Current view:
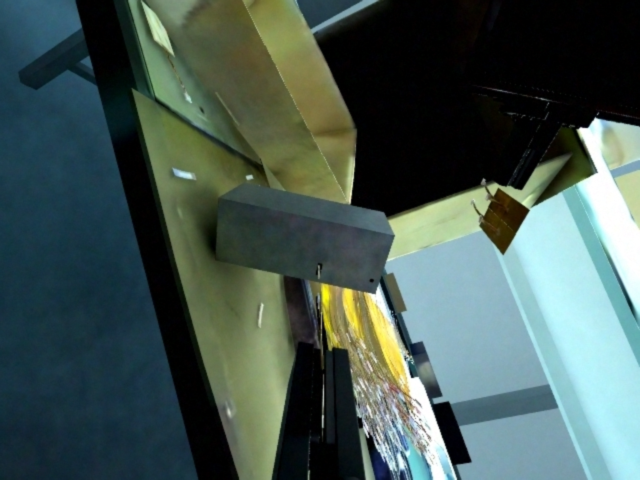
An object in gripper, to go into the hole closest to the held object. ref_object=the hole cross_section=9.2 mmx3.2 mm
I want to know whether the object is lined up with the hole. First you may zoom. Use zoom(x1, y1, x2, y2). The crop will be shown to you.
zoom(260, 230, 360, 330)
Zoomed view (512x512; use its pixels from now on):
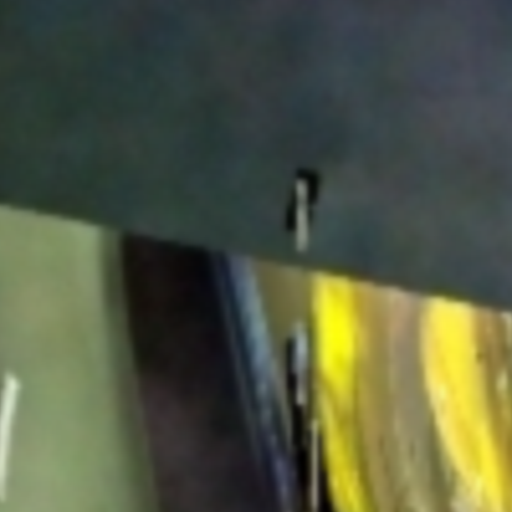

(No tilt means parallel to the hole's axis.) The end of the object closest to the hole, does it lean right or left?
It leans left.

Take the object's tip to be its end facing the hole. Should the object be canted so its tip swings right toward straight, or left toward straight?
Right

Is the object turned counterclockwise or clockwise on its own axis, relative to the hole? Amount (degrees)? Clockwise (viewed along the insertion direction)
11.8° counterclockwise

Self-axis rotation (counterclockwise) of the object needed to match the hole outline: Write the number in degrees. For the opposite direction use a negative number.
-11.8

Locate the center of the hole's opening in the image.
[303, 201]

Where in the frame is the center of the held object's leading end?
[301, 203]

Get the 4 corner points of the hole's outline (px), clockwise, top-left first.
[298, 170], [320, 175], [307, 232], [285, 227]

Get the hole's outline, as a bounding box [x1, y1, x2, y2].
[285, 170, 320, 232]

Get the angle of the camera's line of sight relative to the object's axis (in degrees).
28.9

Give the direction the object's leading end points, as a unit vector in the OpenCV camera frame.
[-0.01, -0.38, 0.92]

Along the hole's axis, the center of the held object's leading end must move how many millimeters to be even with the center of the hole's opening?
1.1 mm

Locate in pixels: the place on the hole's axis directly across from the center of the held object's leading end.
[302, 205]
